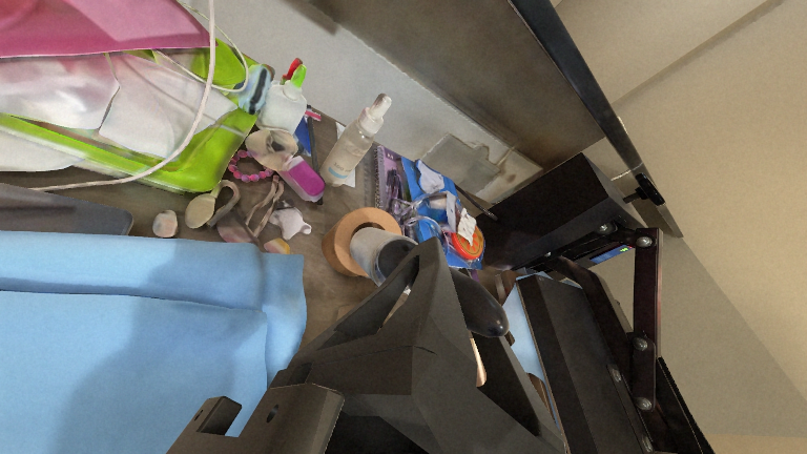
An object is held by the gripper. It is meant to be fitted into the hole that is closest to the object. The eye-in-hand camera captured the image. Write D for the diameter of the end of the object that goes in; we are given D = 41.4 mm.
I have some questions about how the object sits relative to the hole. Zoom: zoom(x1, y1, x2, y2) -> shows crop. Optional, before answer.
zoom(290, 190, 400, 300)
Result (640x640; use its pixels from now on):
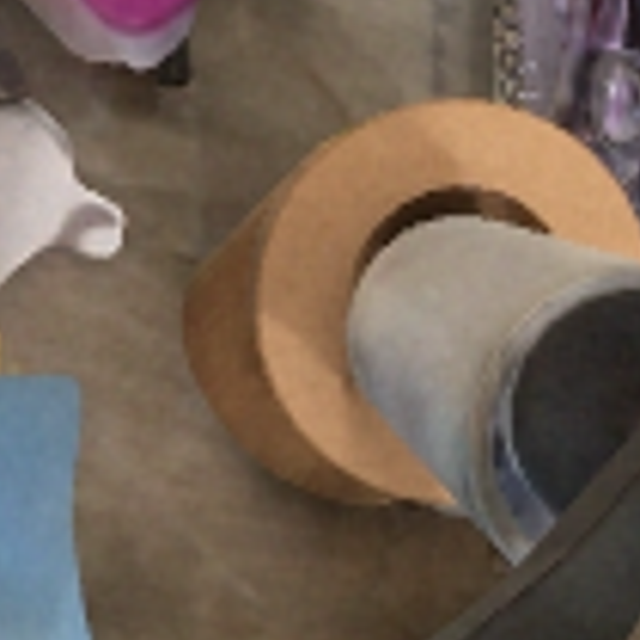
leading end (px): (458, 328)
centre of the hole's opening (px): (463, 301)
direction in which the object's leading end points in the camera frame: [-0.35, -0.09, 0.93]
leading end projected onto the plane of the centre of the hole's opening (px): (456, 327)
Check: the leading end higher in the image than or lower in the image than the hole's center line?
lower
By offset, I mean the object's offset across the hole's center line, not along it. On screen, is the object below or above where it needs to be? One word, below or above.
below
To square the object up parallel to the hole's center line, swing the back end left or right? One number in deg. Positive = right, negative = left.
-3.3
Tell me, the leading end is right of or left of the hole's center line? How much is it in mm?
left, 1.3 mm
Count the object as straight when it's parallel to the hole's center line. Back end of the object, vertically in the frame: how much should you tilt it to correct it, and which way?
3.9°, up
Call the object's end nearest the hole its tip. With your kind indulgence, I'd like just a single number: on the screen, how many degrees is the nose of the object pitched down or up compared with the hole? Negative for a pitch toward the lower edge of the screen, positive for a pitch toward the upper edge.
+3.9°
